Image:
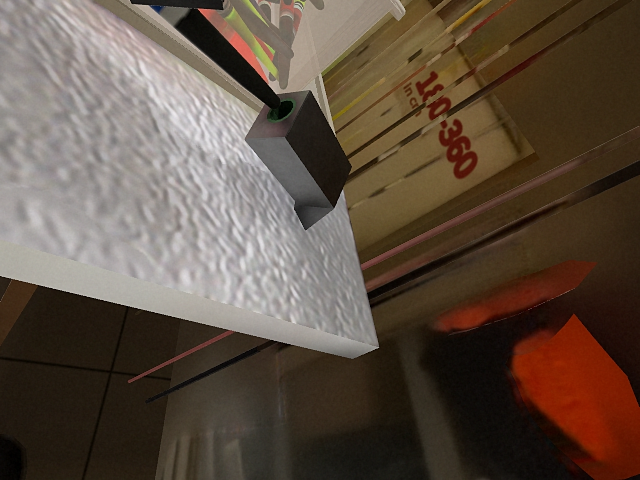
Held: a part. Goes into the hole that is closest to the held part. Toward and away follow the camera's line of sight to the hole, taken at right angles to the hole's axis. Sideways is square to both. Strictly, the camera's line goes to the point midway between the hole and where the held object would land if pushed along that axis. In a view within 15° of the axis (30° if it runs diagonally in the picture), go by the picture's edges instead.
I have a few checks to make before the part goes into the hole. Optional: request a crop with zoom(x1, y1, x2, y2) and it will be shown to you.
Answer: zoom(200, 10, 330, 140)
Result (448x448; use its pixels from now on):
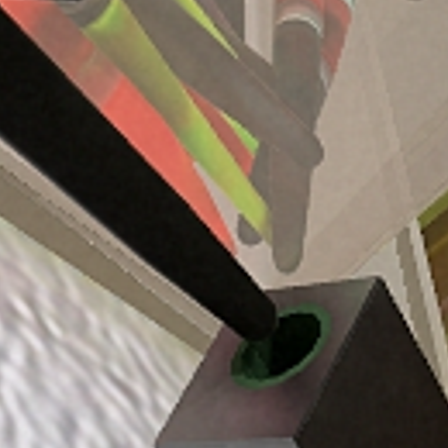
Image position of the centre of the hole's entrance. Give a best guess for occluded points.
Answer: [280, 345]
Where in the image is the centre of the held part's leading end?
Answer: [268, 330]
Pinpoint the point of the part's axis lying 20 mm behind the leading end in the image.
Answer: [129, 199]
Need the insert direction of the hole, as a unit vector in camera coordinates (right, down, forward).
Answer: [0.42, 0.49, 0.76]
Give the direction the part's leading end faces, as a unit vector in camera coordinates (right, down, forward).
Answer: [0.65, 0.45, 0.61]
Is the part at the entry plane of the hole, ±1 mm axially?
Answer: yes
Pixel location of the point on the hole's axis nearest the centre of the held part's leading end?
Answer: [276, 340]
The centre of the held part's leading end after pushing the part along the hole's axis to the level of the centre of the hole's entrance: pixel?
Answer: [272, 335]
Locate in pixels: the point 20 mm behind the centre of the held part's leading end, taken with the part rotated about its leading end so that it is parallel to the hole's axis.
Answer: [167, 176]
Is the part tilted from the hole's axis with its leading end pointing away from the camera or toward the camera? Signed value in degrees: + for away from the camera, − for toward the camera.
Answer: -8.6
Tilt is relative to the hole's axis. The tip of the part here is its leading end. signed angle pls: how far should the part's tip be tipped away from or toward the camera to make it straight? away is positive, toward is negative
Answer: +8.6°
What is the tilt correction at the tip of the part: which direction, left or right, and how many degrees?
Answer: Left, 13.3°
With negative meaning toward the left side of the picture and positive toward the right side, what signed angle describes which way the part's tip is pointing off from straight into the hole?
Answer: +13.3°
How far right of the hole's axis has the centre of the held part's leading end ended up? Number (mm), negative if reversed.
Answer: 0
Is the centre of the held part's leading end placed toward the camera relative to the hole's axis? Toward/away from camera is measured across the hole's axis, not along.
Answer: no
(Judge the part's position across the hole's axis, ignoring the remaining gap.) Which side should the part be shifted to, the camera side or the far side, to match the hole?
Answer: The camera side, 3 mm.
